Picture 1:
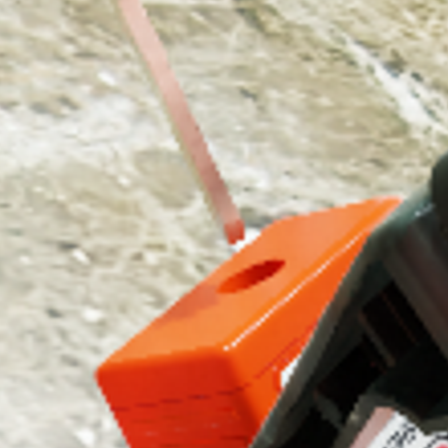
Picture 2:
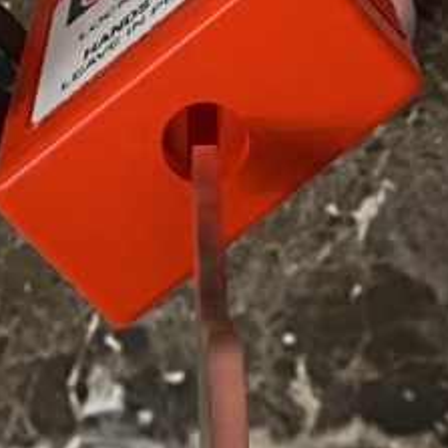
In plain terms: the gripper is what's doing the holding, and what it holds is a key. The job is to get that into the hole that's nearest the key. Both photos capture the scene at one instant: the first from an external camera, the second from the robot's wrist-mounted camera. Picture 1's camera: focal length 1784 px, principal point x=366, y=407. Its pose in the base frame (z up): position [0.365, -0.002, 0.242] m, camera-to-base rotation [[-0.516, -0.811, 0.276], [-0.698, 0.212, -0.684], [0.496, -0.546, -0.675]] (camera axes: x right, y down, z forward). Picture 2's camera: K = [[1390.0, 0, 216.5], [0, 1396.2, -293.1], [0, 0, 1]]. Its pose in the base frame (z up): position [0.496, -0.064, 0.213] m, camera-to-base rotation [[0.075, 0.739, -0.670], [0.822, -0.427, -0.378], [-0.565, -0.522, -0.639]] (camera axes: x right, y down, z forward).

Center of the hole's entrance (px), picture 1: x=250, y=276
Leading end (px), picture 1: x=237, y=240
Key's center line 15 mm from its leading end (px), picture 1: x=179, y=116
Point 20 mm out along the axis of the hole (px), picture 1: x=175, y=112
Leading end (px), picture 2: x=204, y=164
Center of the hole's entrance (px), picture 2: x=205, y=143
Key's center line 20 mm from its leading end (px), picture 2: x=211, y=305
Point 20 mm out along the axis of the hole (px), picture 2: x=211, y=267
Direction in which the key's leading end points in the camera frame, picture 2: [-0.04, -0.22, 0.97]
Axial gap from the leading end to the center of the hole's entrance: 4.4 mm
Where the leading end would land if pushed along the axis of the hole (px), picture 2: x=203, y=140
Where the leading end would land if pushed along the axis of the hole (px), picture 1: x=253, y=276

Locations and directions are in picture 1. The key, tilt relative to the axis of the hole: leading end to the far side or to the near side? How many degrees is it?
Near side, 2 degrees

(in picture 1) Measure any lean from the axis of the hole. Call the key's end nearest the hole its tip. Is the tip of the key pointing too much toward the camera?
Yes

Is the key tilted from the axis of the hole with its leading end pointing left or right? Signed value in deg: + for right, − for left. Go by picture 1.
0

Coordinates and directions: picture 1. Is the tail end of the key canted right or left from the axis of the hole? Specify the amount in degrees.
0 degrees

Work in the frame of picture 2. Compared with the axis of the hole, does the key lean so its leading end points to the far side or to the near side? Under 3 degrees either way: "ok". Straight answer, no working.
ok

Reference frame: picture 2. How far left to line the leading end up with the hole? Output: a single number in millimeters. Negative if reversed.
-0.2

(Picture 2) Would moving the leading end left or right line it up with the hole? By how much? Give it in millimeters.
Right, 0.2 mm
